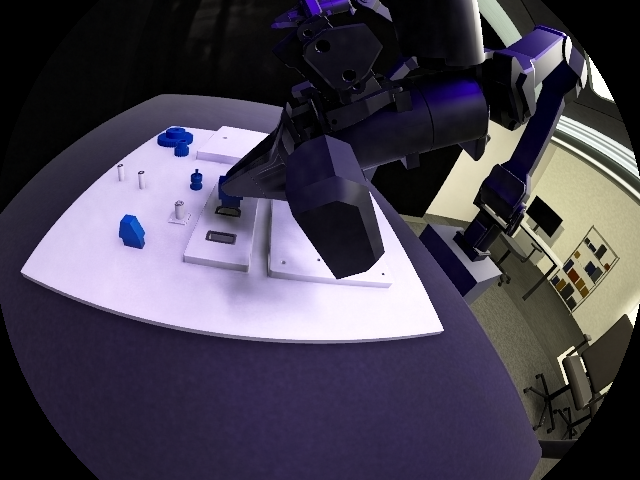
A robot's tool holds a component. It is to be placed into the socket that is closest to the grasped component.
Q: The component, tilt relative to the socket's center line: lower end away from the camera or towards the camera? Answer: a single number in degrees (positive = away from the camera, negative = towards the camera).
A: 9
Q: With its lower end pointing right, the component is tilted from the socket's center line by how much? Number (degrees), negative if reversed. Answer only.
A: 5
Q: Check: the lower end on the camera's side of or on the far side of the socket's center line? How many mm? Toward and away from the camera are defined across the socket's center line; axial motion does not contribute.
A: 1.3 mm to the camera's side
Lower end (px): [231, 204]
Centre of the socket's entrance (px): [228, 210]
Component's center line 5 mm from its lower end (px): [231, 199]
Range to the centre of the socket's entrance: 21.1 cm
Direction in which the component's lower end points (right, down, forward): [-0.28, 0.63, 0.73]
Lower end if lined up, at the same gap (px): [229, 203]
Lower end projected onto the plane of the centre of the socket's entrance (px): [230, 211]
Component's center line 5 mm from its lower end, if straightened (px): [231, 199]
